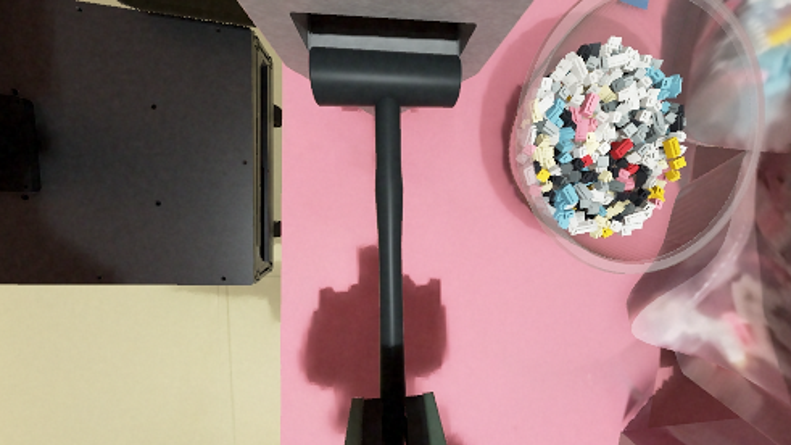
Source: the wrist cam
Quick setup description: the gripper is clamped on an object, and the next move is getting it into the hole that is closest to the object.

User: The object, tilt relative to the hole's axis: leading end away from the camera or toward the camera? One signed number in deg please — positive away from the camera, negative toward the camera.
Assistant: -1

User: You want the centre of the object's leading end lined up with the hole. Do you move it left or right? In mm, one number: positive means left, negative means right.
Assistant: 0.1

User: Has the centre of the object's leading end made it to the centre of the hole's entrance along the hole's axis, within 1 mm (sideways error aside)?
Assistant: yes
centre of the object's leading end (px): (386, 52)
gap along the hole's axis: 0.7 mm

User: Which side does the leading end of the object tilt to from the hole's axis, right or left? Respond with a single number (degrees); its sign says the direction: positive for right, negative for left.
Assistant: 0
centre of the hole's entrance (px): (386, 39)
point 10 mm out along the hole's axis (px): (386, 71)

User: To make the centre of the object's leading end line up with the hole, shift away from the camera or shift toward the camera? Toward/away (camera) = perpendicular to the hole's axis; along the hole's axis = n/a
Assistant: toward
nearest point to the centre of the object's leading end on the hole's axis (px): (386, 41)
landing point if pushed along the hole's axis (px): (386, 50)
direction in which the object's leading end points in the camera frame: [-0.01, -0.99, -0.14]
